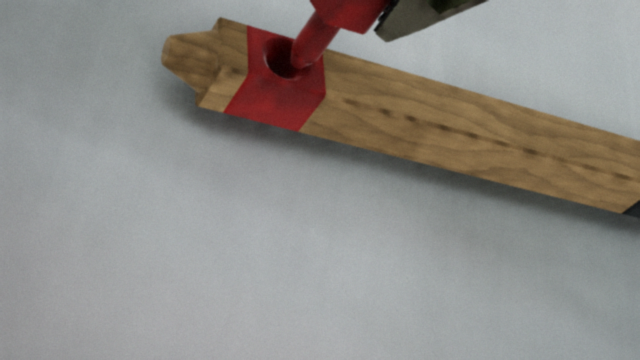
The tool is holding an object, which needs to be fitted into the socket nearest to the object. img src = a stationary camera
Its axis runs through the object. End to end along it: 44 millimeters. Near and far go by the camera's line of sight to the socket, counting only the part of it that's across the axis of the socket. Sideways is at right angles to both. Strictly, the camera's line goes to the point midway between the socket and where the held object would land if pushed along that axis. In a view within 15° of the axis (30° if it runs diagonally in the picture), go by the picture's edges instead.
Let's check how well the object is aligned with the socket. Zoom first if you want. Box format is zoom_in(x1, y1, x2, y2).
zoom_in(250, 0, 410, 160)
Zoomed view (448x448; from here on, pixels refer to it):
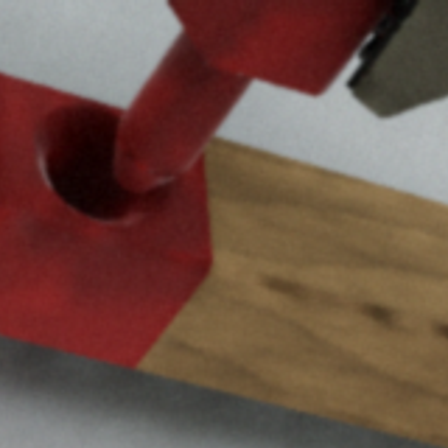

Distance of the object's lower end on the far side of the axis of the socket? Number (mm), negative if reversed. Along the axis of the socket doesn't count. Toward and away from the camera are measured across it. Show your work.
Bottom at (129,179), socket at (102,165)
Gap along the axis ≈ 2.5 mm
Pushed straight in, it lands at (116,197)
Its miss has a component of 18.0 px towards the camera
Scale that way ≈ 8.0 px/mm
Offset = 18.0 / 8.0 = 2.2 mm
Answer: -2.2

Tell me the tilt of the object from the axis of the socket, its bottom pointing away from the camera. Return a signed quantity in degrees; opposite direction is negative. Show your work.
If it were straight, the object would be seen about 48° from end-on
It's seen about 47° from end-on
Its upper end leans 48 - 47 = 1° towards the camera, so its bottom points away from the camera
Answer: 1

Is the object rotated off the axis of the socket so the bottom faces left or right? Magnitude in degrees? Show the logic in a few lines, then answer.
Bottom at (129,179)
20 mm back along its center line: (239,24)
If it were straight, that would be at (241,23)
The difference has a component of 1.6 px left
At about 12.88 px/mm, that's 1.6 / 12.88 = 0.1 mm
Its upper end leans asin(0.1 / 20) = 0° that way
Answer: 0 degrees

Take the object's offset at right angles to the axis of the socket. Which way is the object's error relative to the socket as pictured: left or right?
Right
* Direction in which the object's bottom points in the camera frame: [-0.44, 0.52, 0.73]
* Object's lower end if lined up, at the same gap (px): (115,146)
